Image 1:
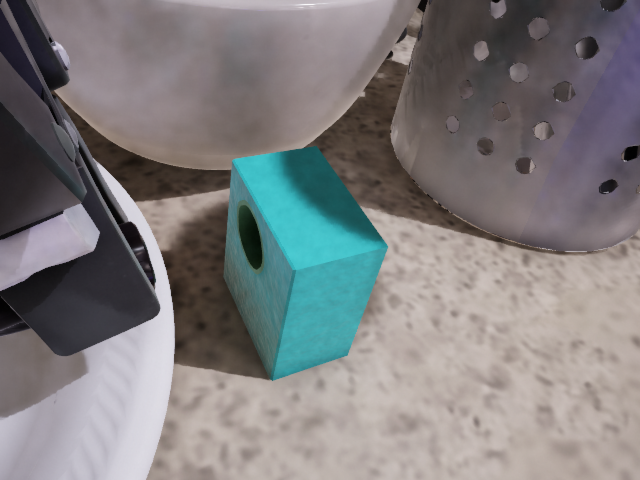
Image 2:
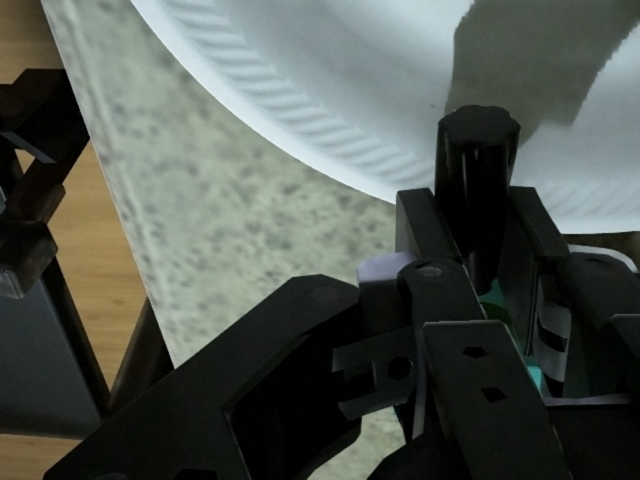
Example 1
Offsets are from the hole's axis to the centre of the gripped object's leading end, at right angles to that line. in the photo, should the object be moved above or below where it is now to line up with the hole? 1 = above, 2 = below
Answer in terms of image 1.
2
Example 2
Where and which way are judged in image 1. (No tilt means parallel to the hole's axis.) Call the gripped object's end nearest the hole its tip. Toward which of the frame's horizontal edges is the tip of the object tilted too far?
Toward the top edge
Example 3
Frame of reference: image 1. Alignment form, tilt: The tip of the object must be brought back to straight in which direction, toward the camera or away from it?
The tip must be brought back 3.9° away from the camera.
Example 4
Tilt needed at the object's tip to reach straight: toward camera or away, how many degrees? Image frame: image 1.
Away, 3.9°
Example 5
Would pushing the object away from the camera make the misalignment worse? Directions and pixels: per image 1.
No
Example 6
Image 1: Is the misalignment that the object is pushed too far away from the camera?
No
